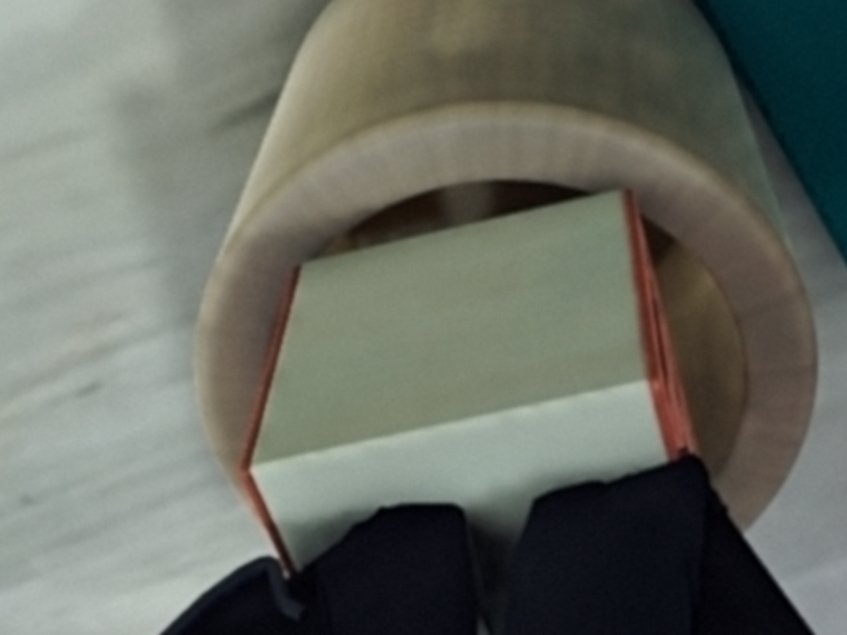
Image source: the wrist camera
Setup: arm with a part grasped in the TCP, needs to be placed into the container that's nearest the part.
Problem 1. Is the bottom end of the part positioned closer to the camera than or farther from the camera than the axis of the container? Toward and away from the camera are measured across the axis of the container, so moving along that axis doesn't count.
closer

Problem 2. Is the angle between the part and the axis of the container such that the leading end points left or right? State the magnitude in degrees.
0°

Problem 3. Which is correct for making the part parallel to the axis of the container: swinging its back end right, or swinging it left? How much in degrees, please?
0°

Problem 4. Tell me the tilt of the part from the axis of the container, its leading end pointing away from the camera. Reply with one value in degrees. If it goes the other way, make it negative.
-2

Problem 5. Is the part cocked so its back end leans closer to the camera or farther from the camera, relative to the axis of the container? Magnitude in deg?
2° farther

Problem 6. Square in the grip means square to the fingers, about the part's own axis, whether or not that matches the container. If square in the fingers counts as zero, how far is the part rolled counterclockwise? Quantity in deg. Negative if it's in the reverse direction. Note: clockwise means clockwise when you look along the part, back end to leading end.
8
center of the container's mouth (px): [509, 397]
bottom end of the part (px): [504, 359]
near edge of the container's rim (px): [514, 181]
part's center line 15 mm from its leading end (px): [503, 461]
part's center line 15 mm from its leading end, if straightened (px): [502, 457]
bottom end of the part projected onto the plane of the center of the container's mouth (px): [505, 353]
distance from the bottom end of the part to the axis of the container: 4.9 mm
